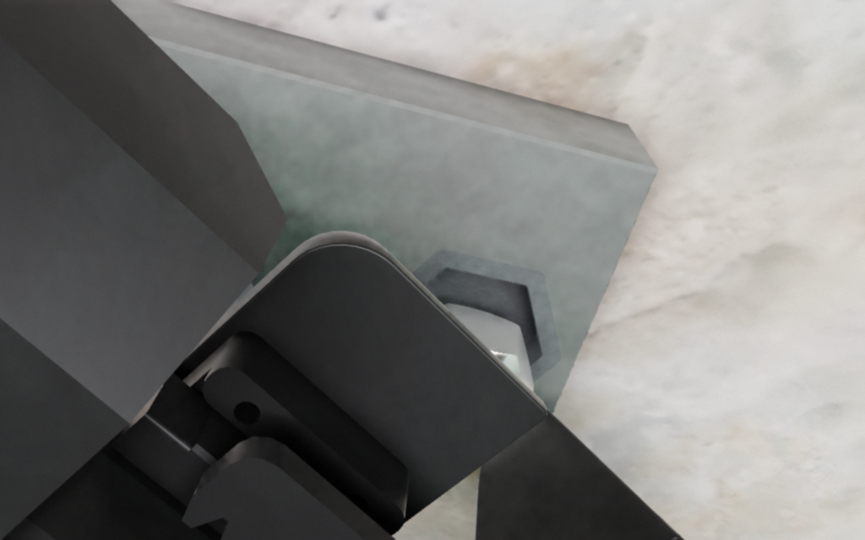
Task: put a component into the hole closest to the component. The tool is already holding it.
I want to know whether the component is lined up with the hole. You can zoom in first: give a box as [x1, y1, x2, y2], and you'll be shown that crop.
[370, 200, 670, 500]
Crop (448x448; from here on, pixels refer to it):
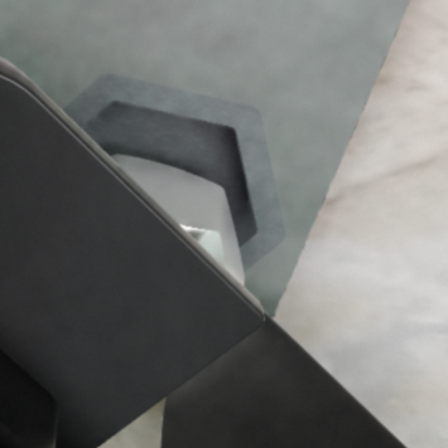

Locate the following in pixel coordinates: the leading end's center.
[142, 239]

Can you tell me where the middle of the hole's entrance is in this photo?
[140, 207]

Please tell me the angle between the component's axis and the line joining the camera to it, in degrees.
35

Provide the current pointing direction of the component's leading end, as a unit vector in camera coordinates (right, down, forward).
[0.13, -0.48, 0.87]

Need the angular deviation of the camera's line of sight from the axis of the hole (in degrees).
33

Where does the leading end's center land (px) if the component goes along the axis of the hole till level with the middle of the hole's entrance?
[139, 223]

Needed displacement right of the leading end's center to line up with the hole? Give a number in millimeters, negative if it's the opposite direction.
0.4

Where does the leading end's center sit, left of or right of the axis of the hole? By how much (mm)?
0.4 mm left

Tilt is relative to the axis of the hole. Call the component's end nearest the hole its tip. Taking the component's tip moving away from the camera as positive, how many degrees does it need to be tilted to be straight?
-2°

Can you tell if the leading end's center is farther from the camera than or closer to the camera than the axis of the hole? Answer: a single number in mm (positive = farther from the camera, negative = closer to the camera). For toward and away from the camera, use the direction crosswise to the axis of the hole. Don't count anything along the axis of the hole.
2.4

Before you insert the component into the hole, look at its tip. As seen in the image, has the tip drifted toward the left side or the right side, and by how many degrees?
The right side, 10 degrees

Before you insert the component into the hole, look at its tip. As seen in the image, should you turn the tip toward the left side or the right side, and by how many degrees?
The left side, 10 degrees
